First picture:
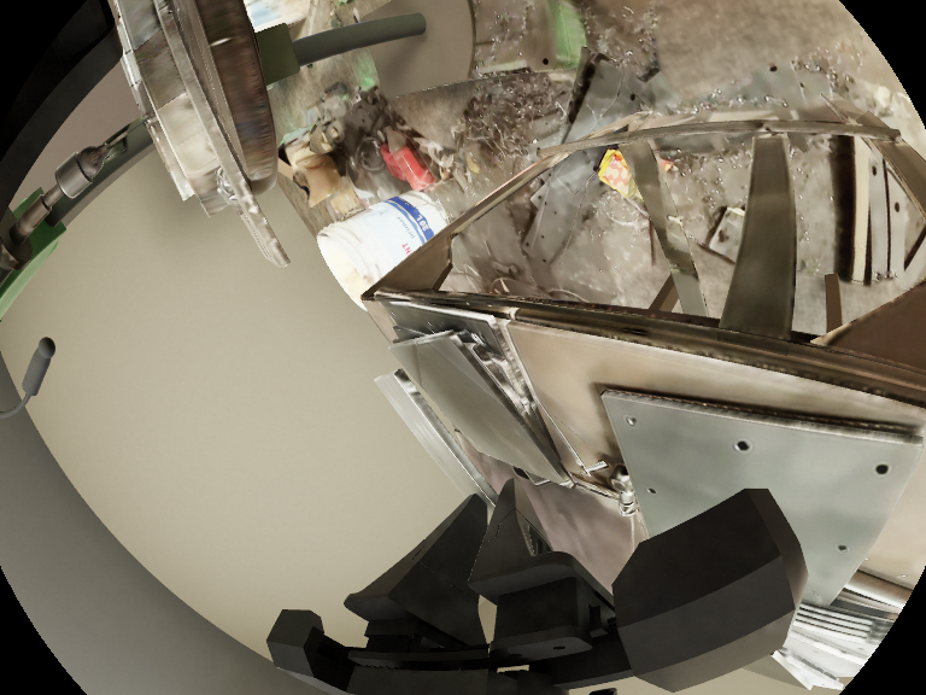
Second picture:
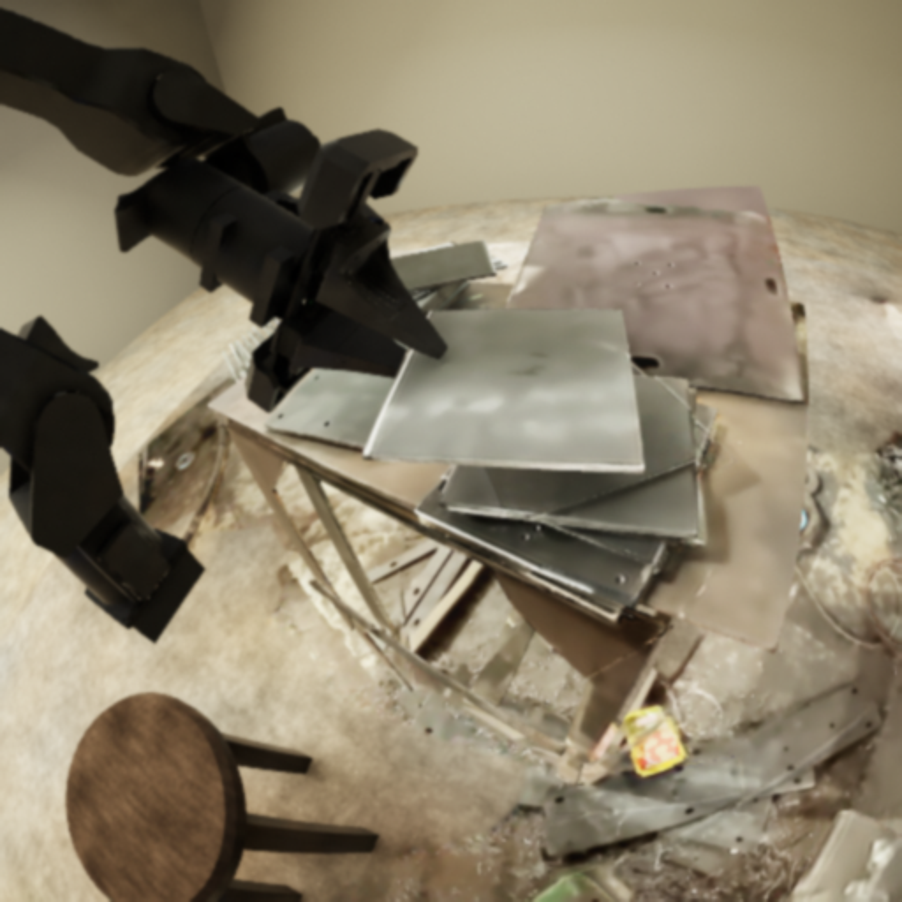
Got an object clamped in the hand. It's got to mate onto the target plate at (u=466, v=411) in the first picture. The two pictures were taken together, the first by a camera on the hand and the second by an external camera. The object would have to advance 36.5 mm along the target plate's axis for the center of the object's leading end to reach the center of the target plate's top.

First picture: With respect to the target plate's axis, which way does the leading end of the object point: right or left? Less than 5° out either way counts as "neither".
Right

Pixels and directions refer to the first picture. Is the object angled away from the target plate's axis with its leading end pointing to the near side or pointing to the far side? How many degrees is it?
1.9° to the near side

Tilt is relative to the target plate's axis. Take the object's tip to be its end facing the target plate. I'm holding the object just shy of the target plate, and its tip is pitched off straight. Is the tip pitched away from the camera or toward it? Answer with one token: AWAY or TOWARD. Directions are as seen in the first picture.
TOWARD

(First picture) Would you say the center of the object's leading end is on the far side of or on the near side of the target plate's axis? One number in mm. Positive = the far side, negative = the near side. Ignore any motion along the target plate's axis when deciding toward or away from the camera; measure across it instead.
-32.4

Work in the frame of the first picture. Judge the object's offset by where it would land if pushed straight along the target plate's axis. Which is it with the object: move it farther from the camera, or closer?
Move it farther from the camera, 32.4 mm.

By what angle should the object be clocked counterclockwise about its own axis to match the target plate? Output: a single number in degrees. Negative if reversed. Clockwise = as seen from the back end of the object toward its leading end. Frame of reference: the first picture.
-7.4

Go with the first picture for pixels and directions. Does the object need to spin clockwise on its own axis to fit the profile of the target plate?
Yes
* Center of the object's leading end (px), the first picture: [451, 459]
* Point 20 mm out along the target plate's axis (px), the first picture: [447, 431]
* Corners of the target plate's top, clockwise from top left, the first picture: [386, 346], [448, 332], [571, 489], [476, 451]
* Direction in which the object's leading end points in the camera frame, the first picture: [0.76, -0.57, 0.32]
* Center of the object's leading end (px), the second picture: [512, 375]
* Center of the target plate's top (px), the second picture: [582, 432]
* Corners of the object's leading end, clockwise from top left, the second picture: [426, 316], [621, 315], [643, 473], [363, 460]
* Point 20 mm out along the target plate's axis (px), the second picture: [581, 403]
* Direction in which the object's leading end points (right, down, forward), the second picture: [0.16, 0.67, 0.73]
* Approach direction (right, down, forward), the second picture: [0.20, 0.74, 0.64]
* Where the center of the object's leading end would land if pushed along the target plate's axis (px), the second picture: [520, 429]
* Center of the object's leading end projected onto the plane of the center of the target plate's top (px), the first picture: [492, 416]

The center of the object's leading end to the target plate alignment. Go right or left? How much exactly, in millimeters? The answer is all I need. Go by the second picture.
34.6 mm right

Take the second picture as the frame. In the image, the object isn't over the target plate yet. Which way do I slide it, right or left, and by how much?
Right, 34.6 mm
